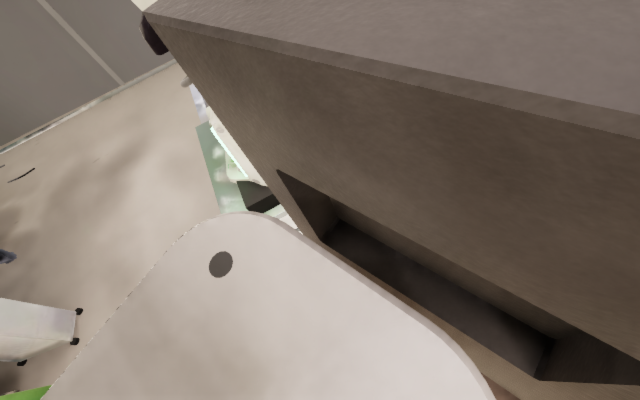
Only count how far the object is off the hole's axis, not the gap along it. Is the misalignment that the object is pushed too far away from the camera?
Yes
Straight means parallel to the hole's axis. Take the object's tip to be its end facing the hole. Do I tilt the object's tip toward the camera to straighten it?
No.
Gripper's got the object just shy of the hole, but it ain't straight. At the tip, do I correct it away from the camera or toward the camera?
Away
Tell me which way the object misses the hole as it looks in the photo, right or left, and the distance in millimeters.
Left, 8.5 millimeters
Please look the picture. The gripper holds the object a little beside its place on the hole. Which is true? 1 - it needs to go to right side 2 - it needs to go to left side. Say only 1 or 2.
1
